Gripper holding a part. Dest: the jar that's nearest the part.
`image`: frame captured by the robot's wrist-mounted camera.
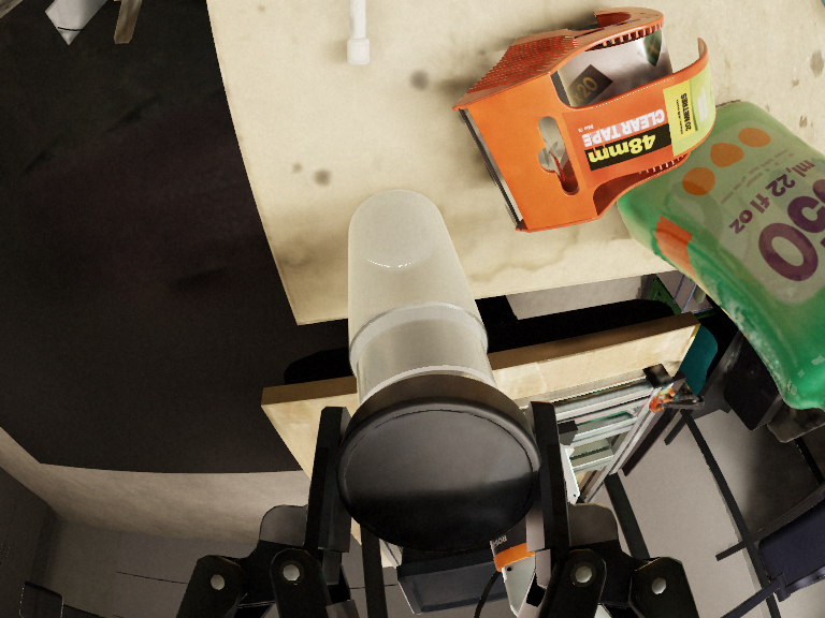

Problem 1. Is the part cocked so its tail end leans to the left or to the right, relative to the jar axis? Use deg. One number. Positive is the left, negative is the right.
7
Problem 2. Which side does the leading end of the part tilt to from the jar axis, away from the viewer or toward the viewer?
Away
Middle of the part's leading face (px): [438, 459]
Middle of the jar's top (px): [430, 411]
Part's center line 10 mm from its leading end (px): [438, 483]
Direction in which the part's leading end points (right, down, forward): [0.06, -0.27, 0.96]
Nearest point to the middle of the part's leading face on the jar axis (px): [439, 460]
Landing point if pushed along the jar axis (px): [429, 410]
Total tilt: 28°
